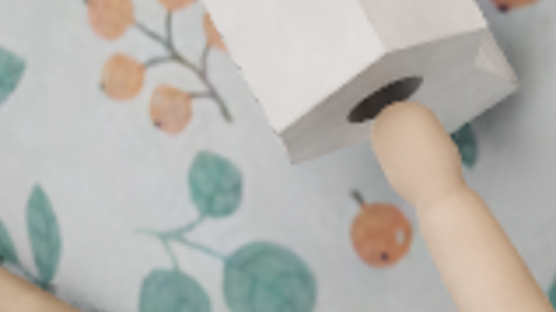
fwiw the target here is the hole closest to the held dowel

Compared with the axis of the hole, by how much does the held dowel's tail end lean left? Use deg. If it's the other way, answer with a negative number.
0

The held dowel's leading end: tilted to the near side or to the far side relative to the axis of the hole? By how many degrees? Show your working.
If it were straight, the held dowel would be seen about 75° from end-on
It's seen about 60° from end-on
Its tail end leans 75 - 60 = 15° to the near side, so its leading end points to the far side
=> Far side, 15°
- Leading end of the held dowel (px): (391, 109)
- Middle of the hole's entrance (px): (385, 100)
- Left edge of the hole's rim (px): (347, 121)
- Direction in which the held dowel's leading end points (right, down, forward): [-0.46, -0.81, 0.37]
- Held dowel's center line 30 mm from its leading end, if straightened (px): (463, 234)
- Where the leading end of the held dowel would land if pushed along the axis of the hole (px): (380, 89)
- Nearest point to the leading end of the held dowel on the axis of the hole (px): (395, 118)
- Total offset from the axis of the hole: 8.4 mm
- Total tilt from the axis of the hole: 15°
